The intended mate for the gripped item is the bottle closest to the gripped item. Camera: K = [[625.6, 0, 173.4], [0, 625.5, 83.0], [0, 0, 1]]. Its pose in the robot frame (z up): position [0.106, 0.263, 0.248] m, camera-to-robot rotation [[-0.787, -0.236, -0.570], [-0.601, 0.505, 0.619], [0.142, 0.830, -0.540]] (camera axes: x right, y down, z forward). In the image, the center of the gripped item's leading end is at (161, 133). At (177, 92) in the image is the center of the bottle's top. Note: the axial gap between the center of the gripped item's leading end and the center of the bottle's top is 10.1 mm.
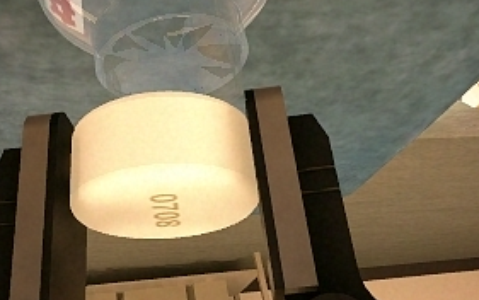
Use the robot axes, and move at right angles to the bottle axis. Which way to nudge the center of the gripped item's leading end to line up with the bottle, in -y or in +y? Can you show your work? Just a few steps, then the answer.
Move right ≈ 4.6 mm, along [-0.75, -0.67, 0.00]
Move away from the camera ≈ 1.8 mm, along [-0.67, 0.75, 0.00]
y: 4.6 × -0.67 + 1.8 × 0.75 = -1.7 mm
Answer: -y

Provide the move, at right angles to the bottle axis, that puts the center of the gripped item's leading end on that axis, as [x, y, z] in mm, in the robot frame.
[-4.7, -1.7, 0.0]

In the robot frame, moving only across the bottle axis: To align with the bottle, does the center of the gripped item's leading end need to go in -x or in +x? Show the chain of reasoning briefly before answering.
Move right ≈ 4.6 mm, along [-0.75, -0.67, 0.00]
Move away from the camera ≈ 1.8 mm, along [-0.67, 0.75, 0.00]
x: 4.6 × -0.75 + 1.8 × -0.67 = -4.7 mm
Answer: -x

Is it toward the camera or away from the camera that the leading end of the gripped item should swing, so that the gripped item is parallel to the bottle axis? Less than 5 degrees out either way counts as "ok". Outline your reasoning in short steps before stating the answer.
If it were straight, the gripped item would be seen about 62° from end-on
It's seen about 63° from end-on
Its tail end leans 63 - 62 = 1° away from the camera, so its leading end points toward the camera
Answer: ok

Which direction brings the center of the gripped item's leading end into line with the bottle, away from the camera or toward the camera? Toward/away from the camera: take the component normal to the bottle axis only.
Away

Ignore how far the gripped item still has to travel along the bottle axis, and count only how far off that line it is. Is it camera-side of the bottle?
Yes.

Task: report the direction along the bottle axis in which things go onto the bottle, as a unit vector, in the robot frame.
[0.00, 0.00, -1.00]

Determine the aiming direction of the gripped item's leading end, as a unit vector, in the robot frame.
[-0.05, -0.08, -1.00]

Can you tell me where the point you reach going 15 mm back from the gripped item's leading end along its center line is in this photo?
(165, 203)

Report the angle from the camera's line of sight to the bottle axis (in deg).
58 degrees

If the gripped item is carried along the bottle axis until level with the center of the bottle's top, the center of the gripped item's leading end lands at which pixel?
(155, 91)

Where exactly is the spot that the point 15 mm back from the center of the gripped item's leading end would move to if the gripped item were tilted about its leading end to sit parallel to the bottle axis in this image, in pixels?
(172, 202)
